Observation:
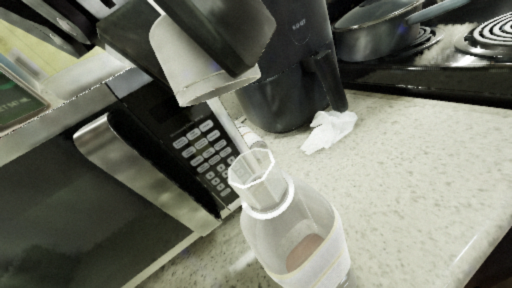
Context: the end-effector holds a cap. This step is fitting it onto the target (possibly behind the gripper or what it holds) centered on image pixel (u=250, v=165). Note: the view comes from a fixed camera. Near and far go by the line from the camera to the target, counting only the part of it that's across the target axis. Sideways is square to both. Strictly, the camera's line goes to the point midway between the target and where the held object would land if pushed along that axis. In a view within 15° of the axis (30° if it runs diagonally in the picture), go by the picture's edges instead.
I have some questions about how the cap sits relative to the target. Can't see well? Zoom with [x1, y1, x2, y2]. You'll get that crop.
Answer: [130, 40, 330, 240]
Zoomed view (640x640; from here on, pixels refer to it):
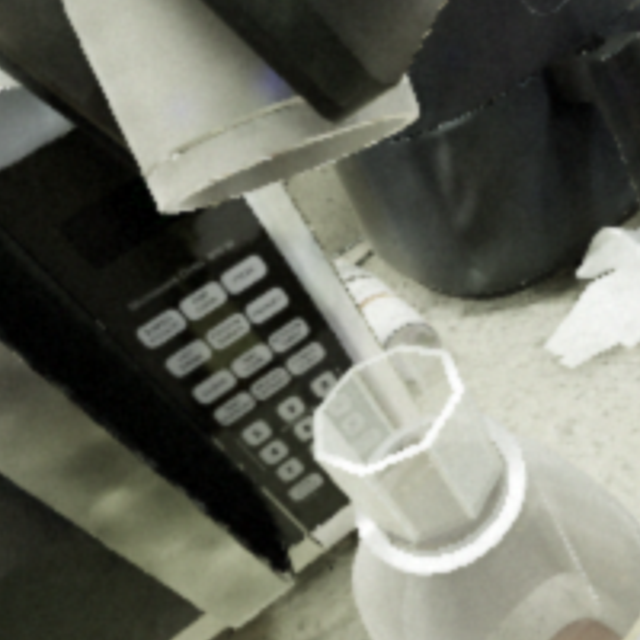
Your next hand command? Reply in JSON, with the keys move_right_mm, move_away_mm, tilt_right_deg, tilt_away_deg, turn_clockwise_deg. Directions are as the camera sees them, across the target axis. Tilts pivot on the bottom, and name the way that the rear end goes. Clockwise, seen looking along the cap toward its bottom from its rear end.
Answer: {"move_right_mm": -6.4, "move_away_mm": 0.1, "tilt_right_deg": -7, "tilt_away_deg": -19, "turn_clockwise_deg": 0}
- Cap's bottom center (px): x=296, y=168
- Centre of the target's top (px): x=384, y=403
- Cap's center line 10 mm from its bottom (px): x=258, y=81
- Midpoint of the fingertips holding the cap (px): x=315, y=116
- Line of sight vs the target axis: 50°
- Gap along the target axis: 37.1 mm
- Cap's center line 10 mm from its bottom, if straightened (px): x=248, y=83
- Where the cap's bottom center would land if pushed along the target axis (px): x=419, y=381
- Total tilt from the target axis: 21°
